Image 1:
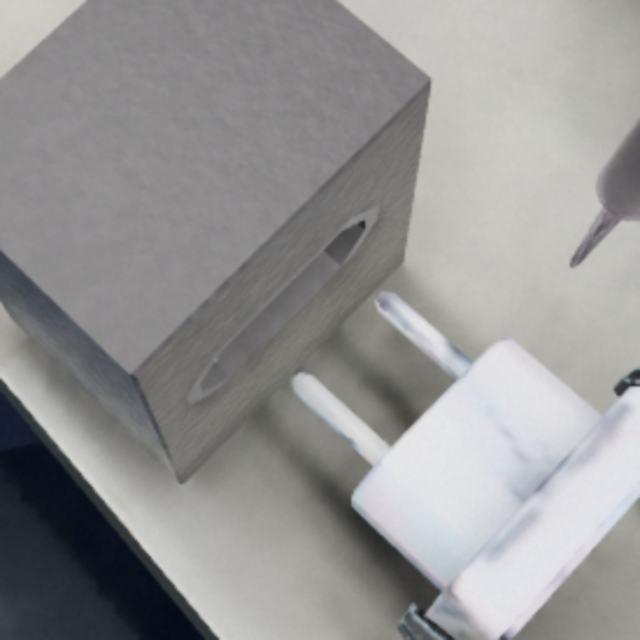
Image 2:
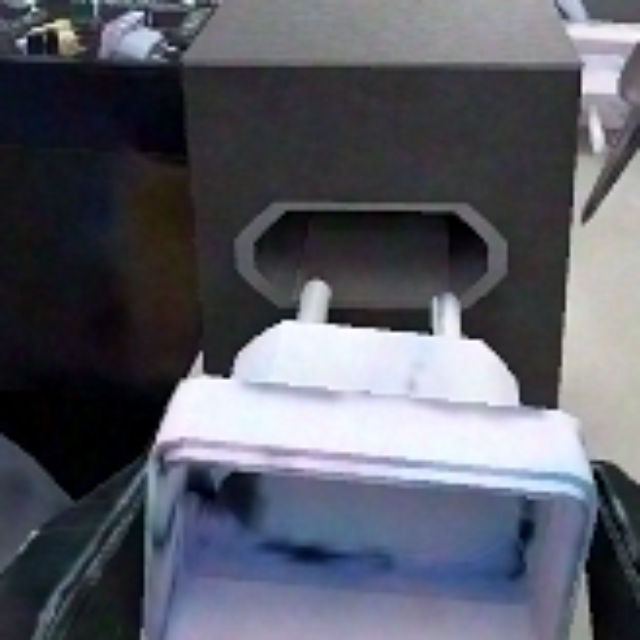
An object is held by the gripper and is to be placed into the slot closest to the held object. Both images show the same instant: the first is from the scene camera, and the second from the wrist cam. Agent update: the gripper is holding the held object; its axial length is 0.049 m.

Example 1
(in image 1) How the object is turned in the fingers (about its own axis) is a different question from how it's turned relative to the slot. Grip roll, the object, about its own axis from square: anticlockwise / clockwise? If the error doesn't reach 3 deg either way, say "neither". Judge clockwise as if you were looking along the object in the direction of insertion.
clockwise

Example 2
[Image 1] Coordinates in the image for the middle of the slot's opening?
(284, 305)

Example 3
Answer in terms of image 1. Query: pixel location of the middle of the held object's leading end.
(337, 336)

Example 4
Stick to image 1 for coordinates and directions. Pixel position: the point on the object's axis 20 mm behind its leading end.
(435, 423)

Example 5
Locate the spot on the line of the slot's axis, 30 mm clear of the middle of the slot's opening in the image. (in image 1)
(428, 436)

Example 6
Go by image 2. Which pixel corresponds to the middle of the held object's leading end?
(381, 291)

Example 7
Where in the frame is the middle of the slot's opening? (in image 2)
(371, 257)

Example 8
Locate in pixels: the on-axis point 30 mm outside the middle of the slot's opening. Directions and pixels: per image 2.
(358, 385)

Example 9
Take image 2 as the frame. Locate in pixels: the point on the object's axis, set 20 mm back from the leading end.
(376, 383)

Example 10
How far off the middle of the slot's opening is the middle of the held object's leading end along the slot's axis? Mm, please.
9.4 mm

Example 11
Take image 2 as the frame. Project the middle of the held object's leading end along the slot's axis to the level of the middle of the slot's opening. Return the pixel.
(384, 257)

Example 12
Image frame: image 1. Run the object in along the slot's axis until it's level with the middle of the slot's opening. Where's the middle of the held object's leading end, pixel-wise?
(293, 296)
